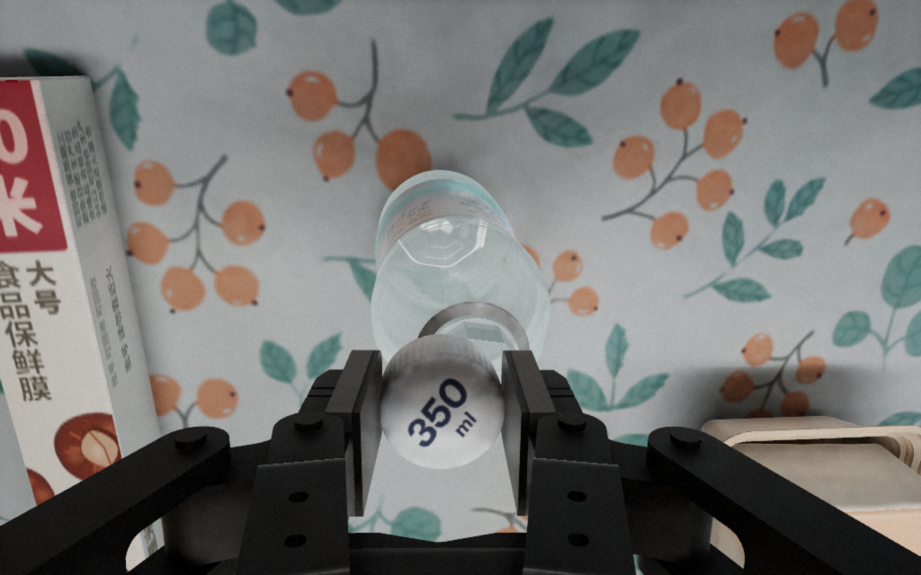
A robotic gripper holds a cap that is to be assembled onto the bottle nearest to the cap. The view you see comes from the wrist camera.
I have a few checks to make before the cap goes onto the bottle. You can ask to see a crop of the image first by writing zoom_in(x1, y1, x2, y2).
zoom_in(340, 240, 640, 540)
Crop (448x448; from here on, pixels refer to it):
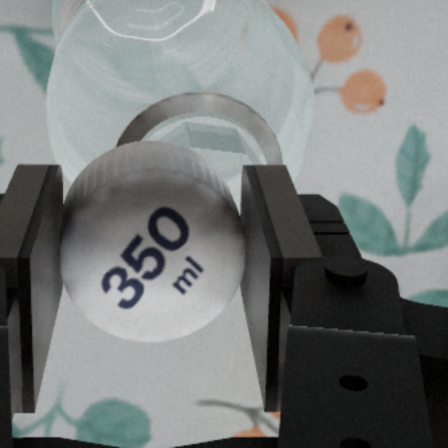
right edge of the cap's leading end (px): [234, 206]
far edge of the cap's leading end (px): [163, 300]
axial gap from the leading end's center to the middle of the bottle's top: 2 mm
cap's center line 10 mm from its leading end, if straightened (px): [152, 253]
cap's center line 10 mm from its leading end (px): [152, 248]
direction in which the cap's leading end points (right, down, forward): [-0.09, -0.25, 0.96]
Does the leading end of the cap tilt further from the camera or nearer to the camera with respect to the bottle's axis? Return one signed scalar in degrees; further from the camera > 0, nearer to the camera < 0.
5
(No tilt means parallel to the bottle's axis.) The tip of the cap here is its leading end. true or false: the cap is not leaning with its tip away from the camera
false
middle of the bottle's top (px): [205, 211]
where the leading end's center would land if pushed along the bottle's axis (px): [148, 218]
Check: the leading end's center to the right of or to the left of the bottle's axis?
left
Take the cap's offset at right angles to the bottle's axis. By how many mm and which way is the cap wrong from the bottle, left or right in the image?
10 mm left
